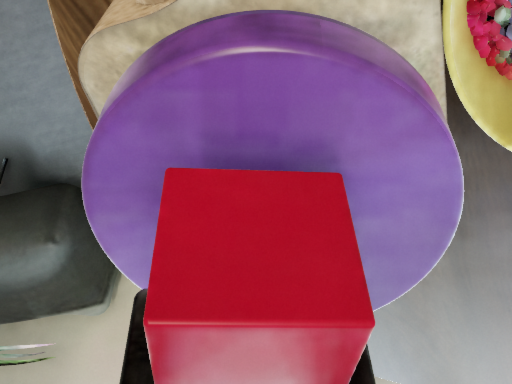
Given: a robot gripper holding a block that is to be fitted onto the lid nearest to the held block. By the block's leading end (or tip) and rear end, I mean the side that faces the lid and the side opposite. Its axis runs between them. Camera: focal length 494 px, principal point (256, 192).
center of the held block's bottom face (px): (245, 274)
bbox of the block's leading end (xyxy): [165, 165, 342, 345]
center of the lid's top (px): (270, 225)

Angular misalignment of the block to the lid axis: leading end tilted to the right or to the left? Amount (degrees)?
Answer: 4.1° left

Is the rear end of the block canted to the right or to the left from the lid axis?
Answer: right
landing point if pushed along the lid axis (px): (250, 203)
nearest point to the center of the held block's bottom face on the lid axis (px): (268, 297)

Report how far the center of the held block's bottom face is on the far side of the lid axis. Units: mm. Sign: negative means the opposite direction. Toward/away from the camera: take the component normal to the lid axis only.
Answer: -7

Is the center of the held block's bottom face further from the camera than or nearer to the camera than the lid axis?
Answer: nearer
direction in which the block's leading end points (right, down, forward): [-0.03, -0.71, 0.71]
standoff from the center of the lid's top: 22 mm

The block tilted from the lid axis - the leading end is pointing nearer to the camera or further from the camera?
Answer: nearer

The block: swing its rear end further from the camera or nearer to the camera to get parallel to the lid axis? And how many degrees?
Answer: 3.6° nearer
